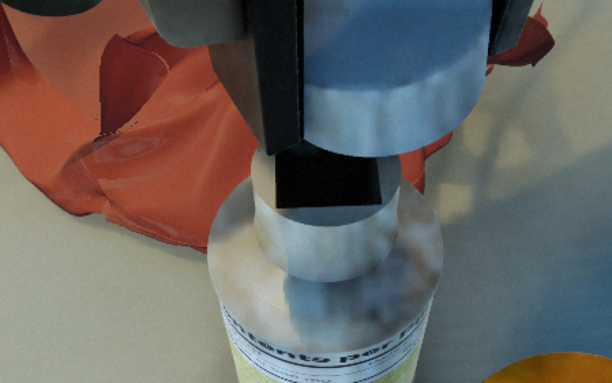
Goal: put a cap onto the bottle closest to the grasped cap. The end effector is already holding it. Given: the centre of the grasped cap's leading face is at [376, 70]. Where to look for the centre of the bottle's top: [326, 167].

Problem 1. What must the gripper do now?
Tilt the cap's tail end 7° right and 6° away from the camera, pivoting on its lower end. Move the cap 8.9 mm left and 4.3 mm towards the camera. Then guide it straight on.
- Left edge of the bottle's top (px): [250, 164]
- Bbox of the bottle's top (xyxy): [250, 114, 401, 227]
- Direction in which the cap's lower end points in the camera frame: [0.09, 0.47, 0.88]
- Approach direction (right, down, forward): [-0.05, 0.56, 0.83]
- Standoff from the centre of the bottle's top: 21.7 mm
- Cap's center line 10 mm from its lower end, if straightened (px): [380, 23]
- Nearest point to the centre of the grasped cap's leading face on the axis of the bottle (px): [326, 84]
